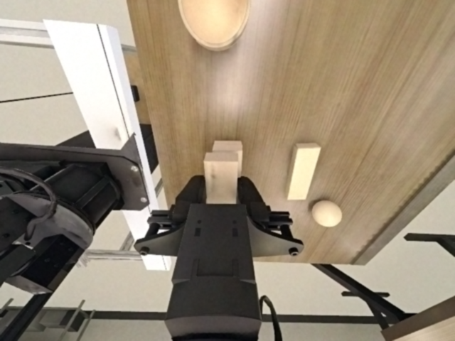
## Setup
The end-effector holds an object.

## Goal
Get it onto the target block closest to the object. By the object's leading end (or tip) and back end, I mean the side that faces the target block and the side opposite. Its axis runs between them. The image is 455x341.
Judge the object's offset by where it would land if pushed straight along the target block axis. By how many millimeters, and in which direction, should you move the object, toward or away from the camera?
6.0 mm away from the camera
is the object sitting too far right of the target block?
no
